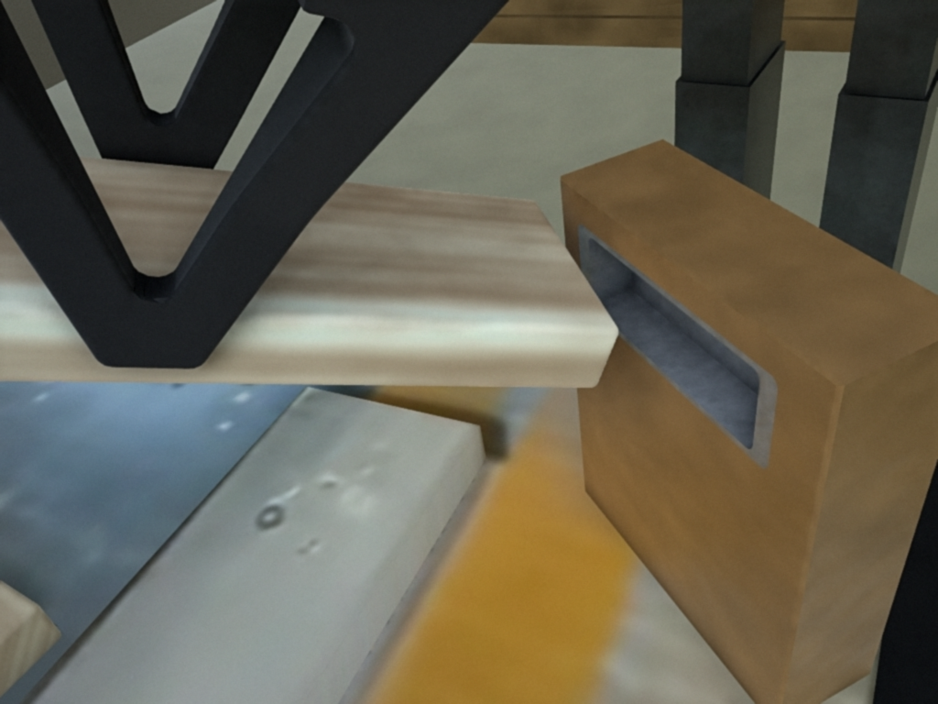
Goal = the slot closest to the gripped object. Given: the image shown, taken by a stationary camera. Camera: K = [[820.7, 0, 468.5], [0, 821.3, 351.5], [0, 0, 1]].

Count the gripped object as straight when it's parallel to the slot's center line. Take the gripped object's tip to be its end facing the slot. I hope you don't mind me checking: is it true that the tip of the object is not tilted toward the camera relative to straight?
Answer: Yes
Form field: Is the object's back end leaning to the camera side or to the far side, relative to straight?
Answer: The back end leans 7.9° to the camera side.
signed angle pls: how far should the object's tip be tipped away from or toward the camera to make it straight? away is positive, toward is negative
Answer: -7.9°
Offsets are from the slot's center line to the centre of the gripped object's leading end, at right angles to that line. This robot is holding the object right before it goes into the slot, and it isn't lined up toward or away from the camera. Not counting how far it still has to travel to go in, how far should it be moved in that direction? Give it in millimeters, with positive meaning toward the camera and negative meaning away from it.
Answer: +12.2 mm
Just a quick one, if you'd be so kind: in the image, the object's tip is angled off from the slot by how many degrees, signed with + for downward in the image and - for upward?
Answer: +22.0°
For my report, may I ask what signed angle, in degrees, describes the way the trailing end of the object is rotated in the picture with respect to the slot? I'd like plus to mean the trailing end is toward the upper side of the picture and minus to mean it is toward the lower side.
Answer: +22.0°
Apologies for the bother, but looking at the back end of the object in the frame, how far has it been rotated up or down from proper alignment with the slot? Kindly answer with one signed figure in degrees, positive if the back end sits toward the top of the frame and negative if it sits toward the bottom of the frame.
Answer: +22.0°
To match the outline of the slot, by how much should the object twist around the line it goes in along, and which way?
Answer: Anticlockwise, 4.6°.
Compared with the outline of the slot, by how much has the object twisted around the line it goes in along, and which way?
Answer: Clockwise, 4.6°.
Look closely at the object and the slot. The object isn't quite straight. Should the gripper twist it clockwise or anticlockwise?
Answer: anticlockwise
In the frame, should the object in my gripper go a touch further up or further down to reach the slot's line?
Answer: down
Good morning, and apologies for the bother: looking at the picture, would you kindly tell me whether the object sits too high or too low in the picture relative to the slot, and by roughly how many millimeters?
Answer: Too high, by 15.9 mm
